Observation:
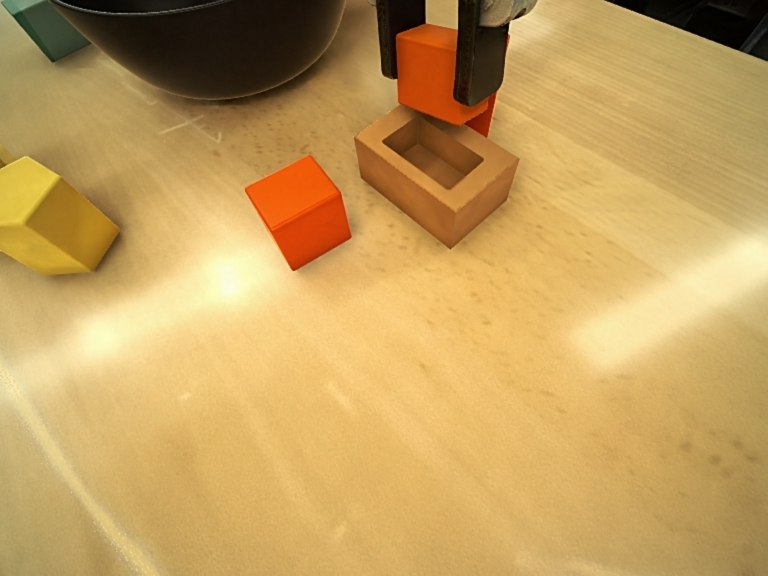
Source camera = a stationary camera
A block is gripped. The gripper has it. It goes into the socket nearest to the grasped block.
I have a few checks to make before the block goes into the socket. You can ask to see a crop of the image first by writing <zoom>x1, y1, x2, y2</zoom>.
<zoom>330, 0, 570, 240</zoom>
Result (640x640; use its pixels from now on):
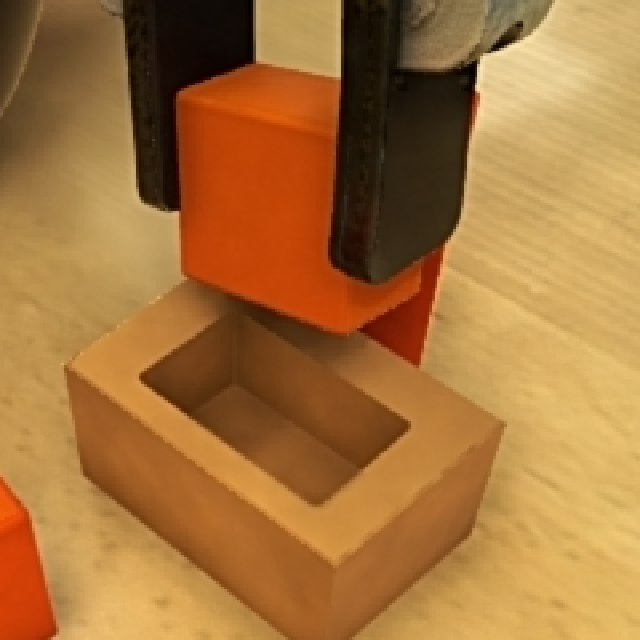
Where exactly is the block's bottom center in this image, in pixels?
(296, 286)
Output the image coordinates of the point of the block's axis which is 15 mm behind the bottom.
(298, 189)
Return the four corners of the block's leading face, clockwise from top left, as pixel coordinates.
(178, 277), (257, 239), (425, 295), (343, 340)
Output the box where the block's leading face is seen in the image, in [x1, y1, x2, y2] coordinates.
[178, 239, 425, 340]
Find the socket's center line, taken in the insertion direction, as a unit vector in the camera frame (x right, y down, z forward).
[0.07, 0.46, 0.89]
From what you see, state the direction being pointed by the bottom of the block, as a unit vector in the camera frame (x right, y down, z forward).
[0.10, 0.67, 0.74]
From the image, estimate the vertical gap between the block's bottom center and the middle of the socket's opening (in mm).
7.6
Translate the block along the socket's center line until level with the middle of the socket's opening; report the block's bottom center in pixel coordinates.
(294, 324)
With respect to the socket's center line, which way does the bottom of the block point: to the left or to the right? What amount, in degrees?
3 degrees right
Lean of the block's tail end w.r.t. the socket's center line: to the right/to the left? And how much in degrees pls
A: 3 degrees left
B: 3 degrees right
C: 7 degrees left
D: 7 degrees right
A
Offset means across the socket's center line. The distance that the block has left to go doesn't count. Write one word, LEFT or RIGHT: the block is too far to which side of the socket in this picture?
RIGHT
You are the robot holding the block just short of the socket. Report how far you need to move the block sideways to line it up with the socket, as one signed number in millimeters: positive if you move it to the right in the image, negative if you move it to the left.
-3.0 mm
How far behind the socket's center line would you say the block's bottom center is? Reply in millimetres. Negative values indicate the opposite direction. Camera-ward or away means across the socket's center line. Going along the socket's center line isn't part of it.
18.3
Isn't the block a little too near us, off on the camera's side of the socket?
No
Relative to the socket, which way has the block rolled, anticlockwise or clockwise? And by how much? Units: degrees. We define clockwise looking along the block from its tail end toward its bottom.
0 degrees
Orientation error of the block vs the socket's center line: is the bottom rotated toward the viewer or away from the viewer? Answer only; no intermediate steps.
toward
